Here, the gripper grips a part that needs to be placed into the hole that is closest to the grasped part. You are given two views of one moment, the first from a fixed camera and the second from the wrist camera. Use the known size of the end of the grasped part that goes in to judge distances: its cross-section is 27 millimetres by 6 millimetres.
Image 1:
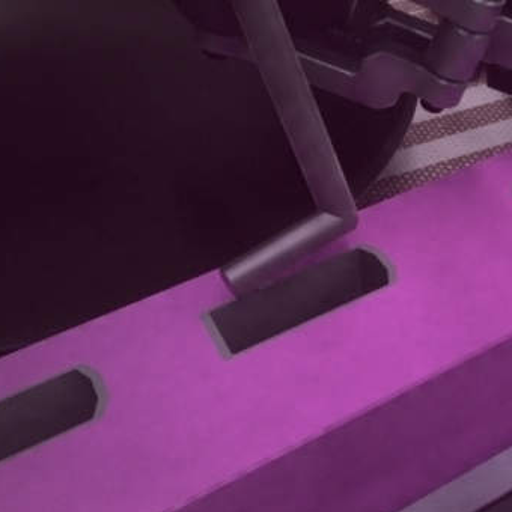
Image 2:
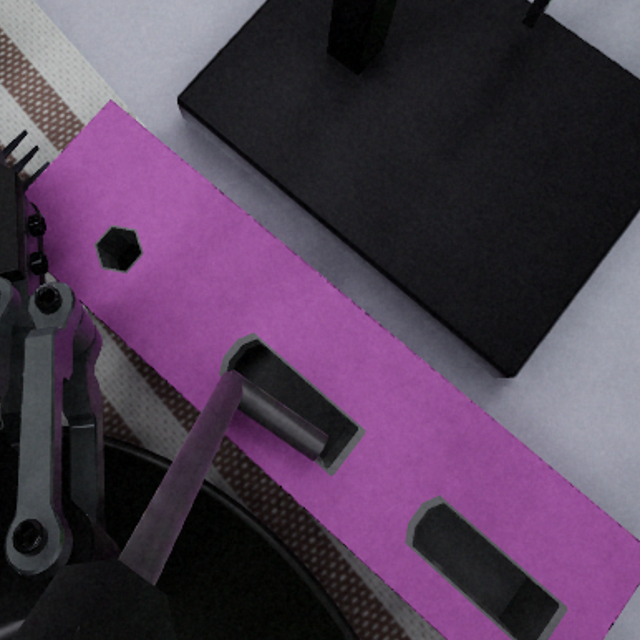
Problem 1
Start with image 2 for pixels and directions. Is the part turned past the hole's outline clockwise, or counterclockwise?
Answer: counterclockwise
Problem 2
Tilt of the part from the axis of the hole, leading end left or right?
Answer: right
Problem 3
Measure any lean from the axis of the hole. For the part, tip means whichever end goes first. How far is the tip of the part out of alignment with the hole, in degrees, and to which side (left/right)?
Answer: 7 degrees, right
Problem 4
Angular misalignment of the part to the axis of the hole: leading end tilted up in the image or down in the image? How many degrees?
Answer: up, 19°
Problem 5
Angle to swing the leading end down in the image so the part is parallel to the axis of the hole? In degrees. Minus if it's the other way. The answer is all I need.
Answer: 19
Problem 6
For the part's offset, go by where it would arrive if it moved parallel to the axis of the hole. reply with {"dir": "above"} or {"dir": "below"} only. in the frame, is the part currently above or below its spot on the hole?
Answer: {"dir": "below"}
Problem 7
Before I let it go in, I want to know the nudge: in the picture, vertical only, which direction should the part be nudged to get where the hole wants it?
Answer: Up
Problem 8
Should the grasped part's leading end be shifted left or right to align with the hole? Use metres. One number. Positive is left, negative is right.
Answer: -0.0038
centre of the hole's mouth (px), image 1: (303, 296)
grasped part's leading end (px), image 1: (299, 259)
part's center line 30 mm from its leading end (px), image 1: (228, 104)
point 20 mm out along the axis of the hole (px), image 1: (287, 211)
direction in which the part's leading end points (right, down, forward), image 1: [0.31, 0.79, 0.54]
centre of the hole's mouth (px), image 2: (288, 400)
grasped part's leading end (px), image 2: (272, 408)
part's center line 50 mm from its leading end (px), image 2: (233, 518)
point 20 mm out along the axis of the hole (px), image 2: (289, 401)
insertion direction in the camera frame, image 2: [0.05, 0.31, 0.95]
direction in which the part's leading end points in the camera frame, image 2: [0.17, -0.03, 0.99]
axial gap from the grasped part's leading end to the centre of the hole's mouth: 0.0052 m
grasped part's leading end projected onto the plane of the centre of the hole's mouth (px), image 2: (272, 407)
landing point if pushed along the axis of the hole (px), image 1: (303, 279)
